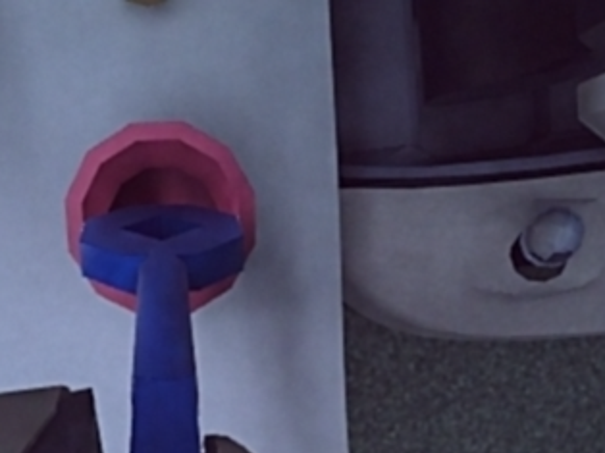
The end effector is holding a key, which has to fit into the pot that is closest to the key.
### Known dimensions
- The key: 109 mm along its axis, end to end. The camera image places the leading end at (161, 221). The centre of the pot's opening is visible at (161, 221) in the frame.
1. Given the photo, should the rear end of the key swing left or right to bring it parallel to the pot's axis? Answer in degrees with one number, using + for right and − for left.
-0.8
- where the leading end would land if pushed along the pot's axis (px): (162, 221)

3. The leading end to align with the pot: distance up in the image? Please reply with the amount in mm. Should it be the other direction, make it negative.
-0.1
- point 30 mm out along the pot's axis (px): (159, 220)

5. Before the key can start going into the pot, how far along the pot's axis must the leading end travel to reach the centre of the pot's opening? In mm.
Unclear when looking along the axis: probably 0 to 17 mm. A side view would help.
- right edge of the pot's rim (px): (241, 221)

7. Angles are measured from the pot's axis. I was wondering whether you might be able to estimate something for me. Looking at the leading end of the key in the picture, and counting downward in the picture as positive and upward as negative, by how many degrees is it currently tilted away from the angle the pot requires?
-17.7°

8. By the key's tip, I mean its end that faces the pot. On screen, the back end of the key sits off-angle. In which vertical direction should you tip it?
Up
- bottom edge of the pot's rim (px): (162, 301)
